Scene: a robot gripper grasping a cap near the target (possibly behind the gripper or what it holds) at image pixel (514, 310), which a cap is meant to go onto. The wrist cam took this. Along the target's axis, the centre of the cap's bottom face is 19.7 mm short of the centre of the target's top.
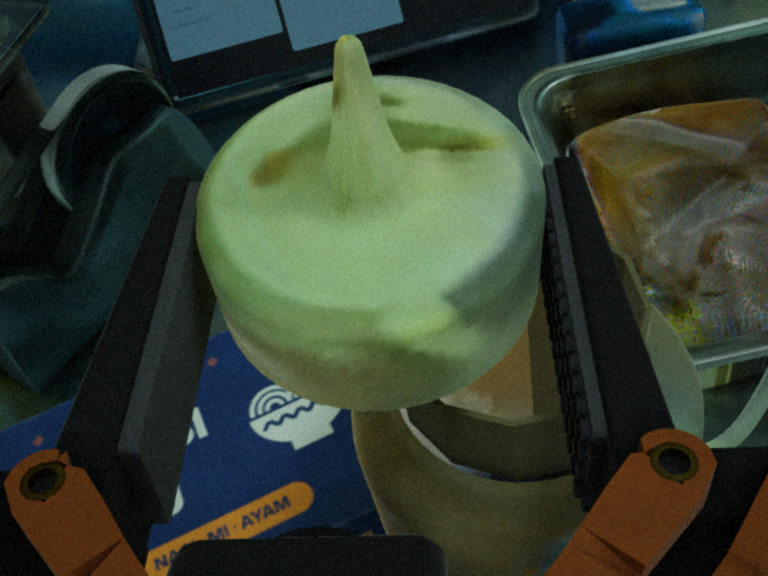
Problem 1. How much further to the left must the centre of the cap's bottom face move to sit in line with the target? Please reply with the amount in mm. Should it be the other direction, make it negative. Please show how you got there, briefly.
Bottom at (379, 274), target at (514, 310)
Gap along the axis ≈ 19.7 mm
Pushed straight on, it lands at (393, 330)
Its miss has a component of 122.8 px to the left
Scale that way ≈ 4.56 px/mm
Offset = 122.8 / 4.56 = 26.9 mm
=> -26.9
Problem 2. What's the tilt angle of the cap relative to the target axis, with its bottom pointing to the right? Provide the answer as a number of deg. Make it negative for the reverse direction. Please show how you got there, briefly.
Bottom at (379, 274)
50 mm back along its center line: (354, 86)
If it were straight, that would be at (329, 79)
The difference has a component of 23.9 px to the right
At about 6.16 px/mm, that's 23.9 / 6.16 = 3.9 mm
Its top leans asin(3.9 / 50) = 4° that way, so its bottom points to the left
=> -4
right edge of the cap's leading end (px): (535, 255)
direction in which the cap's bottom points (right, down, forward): [0.08, 0.59, 0.80]
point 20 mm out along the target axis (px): (509, 250)
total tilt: 5 deg
